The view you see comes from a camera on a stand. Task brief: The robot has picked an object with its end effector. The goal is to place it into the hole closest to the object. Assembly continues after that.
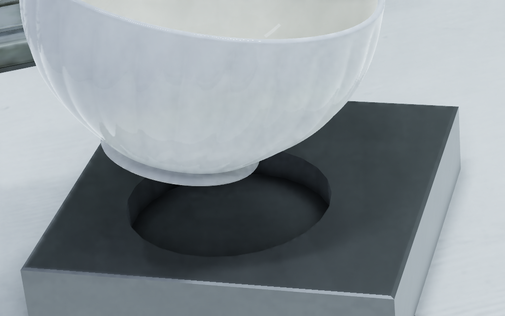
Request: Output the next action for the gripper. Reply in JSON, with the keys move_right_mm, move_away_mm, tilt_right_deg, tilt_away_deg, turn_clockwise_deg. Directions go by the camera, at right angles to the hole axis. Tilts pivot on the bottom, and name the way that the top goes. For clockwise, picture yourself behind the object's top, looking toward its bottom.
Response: {"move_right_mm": 14.7, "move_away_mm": -1.6, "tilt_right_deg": -13, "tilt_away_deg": -5, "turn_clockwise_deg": 0}

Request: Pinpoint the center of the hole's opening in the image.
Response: (228,199)

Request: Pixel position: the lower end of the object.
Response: (180,150)

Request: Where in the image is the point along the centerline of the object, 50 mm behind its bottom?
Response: (199,14)

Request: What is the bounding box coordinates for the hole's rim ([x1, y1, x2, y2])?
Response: [126, 147, 330, 256]

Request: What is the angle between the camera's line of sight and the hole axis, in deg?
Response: 58°

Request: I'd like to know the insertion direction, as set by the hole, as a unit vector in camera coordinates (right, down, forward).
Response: [0.08, 0.86, 0.51]

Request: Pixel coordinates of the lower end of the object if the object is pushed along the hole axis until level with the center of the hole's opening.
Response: (186,202)

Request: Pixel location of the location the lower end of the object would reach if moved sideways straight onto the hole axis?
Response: (223,148)
